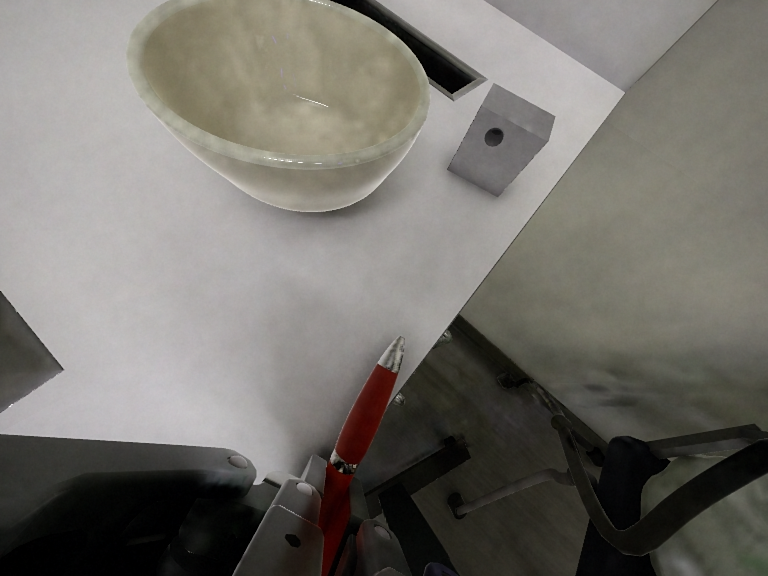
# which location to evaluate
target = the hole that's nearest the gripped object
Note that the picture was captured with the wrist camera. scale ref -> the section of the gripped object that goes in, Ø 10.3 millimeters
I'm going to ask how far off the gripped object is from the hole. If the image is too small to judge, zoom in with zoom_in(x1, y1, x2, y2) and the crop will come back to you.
zoom_in(280, 50, 650, 420)
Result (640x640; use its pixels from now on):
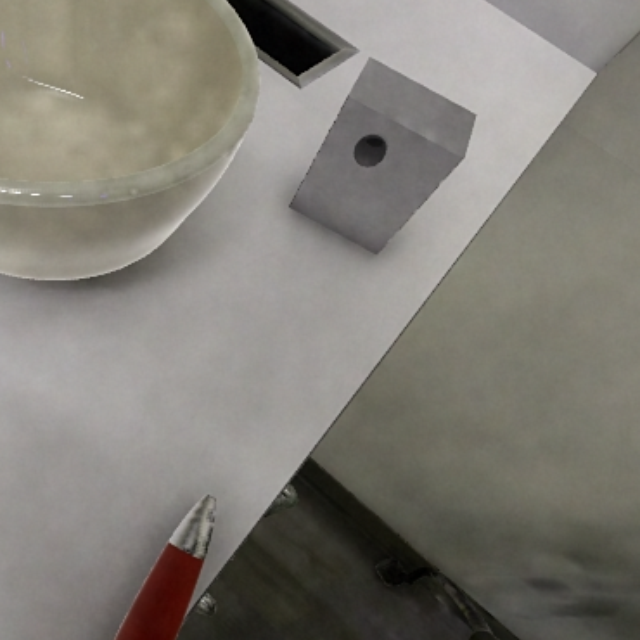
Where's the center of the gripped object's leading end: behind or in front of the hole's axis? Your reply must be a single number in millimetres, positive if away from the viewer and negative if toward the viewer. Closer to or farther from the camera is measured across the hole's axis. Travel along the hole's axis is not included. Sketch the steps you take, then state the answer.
Leading end at (211, 496), hole at (369, 151)
Gap along the axis ≈ 149.1 mm
Pushed straight in, it lands at (359, 174)
Its miss has a component of 24.9 px away from the viewer
Scale that way ≈ 2.73 px/mm
Offset = 24.9 / 2.73 = 9.1 mm
Final answer: 9.1
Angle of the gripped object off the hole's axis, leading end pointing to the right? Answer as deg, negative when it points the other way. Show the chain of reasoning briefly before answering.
Leading end at (211, 496)
30 mm back along its center line: (158, 609)
If it were straight, that would be at (157, 613)
The difference has a component of 0.5 px to the left
At about 4.3 px/mm, that's 0.5 / 4.3 = 0.1 mm
Its back end leans asin(0.1 / 30) = 0° that way
Final answer: 0
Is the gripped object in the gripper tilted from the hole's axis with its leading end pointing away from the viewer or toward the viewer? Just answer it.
toward
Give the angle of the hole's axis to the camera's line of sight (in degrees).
28 degrees
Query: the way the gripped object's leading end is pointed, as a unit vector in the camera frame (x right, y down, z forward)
[0.44, -0.87, 0.20]
